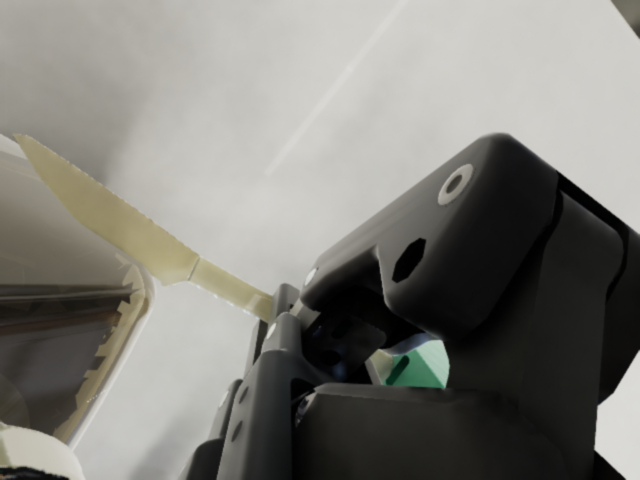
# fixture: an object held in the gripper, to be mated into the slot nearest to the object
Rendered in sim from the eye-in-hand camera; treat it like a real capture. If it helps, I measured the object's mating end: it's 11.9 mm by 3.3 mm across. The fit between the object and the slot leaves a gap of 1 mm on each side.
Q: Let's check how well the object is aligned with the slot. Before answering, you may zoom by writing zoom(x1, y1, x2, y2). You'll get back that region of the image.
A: zoom(350, 330, 450, 430)
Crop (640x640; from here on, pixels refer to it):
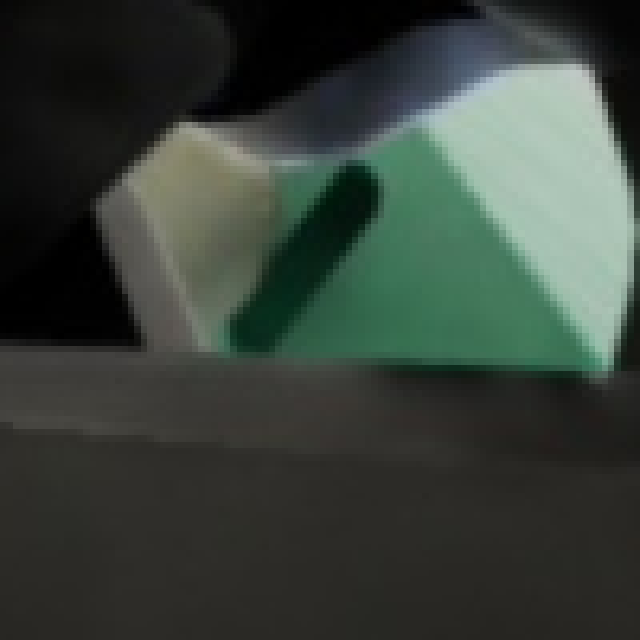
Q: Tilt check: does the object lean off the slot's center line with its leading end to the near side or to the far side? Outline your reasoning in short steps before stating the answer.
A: If it were straight, the object would be seen about 56° from end-on
It's seen about 61° from end-on
Its rear end leans 61 - 56 = 5° to the far side, so its leading end points to the near side
Answer: near side
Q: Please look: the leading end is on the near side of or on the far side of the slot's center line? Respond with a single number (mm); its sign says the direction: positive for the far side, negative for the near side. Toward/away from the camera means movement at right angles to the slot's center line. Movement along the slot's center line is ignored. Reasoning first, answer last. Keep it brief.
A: Leading end at (256,274), slot at (303,262)
Gap along the axis ≈ 1.3 mm
Pushed straight in, it lands at (272,283)
Its miss has a component of 18.7 px to the far side
Scale that way ≈ 9.93 px/mm
Offset = 18.7 / 9.93 = 1.9 mm
Answer: 1.9
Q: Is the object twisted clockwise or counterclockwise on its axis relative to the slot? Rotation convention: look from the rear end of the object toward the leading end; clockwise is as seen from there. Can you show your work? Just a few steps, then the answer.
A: Across its leading end, its midline runs from (214,348) to (297,200)
Matched to the slot, that would run from (208,339) to (303,207)
So it's rolled about 12° counterclockwise
Answer: counterclockwise
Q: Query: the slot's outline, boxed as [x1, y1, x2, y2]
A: [229, 159, 380, 367]
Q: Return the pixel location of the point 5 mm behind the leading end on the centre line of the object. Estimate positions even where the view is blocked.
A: (189,236)
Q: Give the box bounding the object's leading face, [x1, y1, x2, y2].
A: [210, 198, 302, 350]
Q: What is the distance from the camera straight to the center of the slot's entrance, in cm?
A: 15.8 cm
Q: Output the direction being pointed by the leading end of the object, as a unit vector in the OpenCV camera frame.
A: [0.83, 0.52, 0.20]
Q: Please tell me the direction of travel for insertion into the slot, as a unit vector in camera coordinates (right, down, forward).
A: [0.81, 0.52, 0.27]
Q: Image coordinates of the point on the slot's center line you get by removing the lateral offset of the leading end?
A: (286,253)
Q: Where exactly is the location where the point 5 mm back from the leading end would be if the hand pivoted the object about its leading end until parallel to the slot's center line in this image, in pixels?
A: (191,237)
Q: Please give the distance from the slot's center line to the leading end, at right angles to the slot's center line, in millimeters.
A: 2.7
